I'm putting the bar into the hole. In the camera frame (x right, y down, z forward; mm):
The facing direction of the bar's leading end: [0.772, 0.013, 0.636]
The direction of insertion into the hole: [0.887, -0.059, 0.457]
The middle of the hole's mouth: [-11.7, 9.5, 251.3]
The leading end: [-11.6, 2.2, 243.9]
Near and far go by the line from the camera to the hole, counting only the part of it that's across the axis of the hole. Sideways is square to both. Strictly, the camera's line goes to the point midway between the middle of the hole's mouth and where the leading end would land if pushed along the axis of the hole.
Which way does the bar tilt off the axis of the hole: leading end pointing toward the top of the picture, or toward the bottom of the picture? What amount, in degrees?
Down, 3°

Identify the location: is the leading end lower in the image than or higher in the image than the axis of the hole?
Higher

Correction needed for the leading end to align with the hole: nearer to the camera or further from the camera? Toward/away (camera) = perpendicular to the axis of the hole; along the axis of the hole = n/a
Further

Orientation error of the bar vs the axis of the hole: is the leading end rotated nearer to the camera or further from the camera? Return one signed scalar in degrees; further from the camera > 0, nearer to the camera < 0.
12
